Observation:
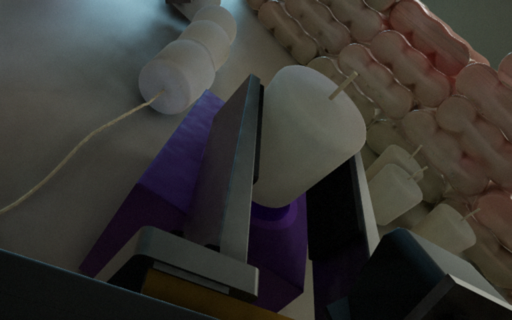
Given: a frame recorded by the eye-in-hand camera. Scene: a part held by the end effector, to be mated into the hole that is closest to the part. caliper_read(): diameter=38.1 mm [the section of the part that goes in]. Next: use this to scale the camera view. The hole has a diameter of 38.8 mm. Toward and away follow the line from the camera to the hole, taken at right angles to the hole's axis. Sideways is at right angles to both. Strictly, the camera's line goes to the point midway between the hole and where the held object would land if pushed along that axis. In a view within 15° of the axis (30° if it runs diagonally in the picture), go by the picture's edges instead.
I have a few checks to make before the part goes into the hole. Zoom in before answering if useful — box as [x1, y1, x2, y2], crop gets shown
[180, 40, 410, 270]
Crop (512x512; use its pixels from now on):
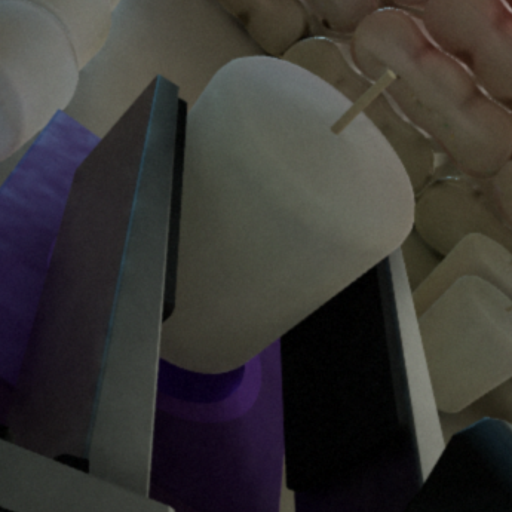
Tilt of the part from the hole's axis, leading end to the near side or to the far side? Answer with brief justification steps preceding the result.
If it were straight, the part would be seen about 59° from end-on
It's seen about 51° from end-on
Its rear end leans 59 - 51 = 8° to the near side, so its leading end points to the far side
Answer: Far side
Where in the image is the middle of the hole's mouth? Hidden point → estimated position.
[159, 314]
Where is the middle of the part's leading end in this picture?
[176, 296]
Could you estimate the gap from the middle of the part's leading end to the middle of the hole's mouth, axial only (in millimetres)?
4.1 mm
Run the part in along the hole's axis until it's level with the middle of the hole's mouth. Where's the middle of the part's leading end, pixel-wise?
[164, 310]
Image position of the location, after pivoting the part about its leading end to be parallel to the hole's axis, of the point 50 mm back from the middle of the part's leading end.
[363, 90]
